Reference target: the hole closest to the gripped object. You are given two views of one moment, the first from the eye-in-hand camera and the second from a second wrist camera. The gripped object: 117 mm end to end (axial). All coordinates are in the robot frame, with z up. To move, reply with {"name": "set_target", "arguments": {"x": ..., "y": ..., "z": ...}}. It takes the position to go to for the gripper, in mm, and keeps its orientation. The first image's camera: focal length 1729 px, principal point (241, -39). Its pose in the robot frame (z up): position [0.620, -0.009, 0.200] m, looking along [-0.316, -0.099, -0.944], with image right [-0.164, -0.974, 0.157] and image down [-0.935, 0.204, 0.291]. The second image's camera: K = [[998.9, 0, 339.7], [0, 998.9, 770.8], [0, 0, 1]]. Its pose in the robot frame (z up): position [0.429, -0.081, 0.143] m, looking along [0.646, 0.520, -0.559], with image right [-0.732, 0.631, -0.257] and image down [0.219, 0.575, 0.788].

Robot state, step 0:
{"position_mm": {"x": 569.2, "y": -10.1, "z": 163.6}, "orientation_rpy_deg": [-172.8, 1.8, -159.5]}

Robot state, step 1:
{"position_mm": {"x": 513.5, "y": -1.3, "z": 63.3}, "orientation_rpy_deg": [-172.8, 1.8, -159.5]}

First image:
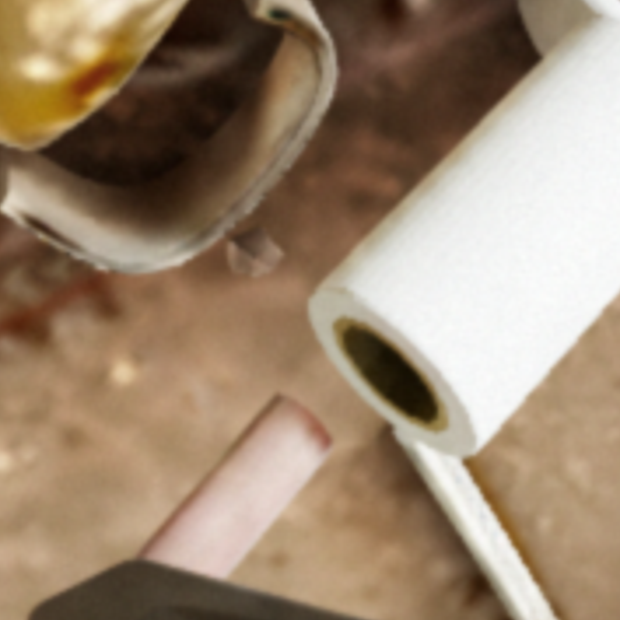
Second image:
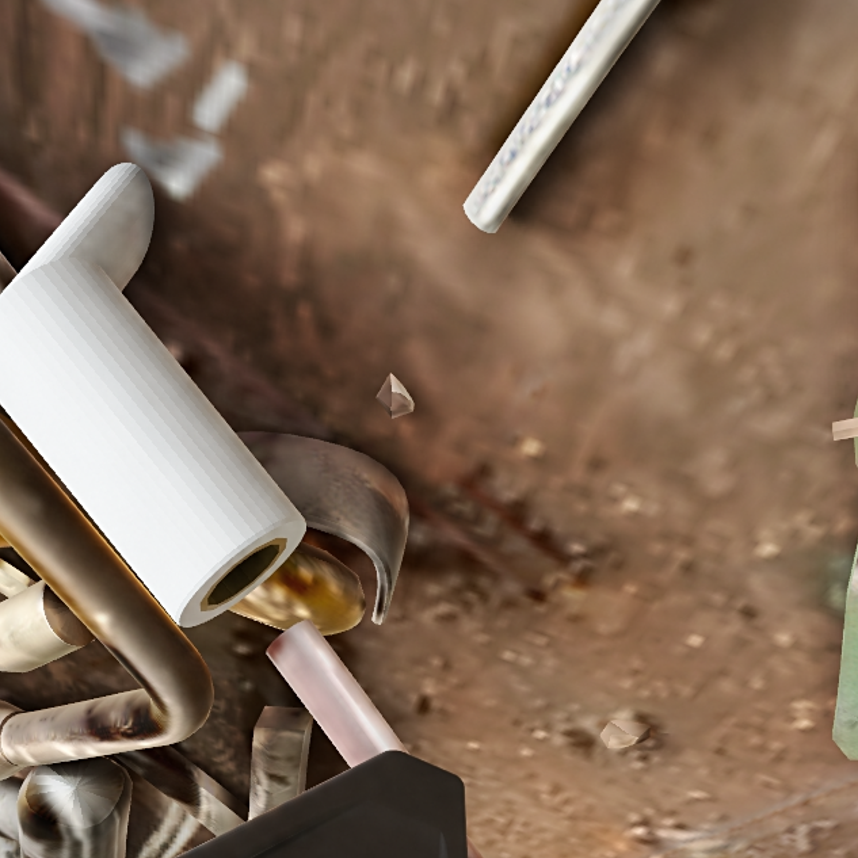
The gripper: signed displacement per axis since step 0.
{"x": -55.7, "y": 8.8, "z": -100.3}
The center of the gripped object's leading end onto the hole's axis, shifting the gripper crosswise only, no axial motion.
{"name": "set_target", "arguments": {"x": 511.3, "y": -2.9, "z": 64.7}}
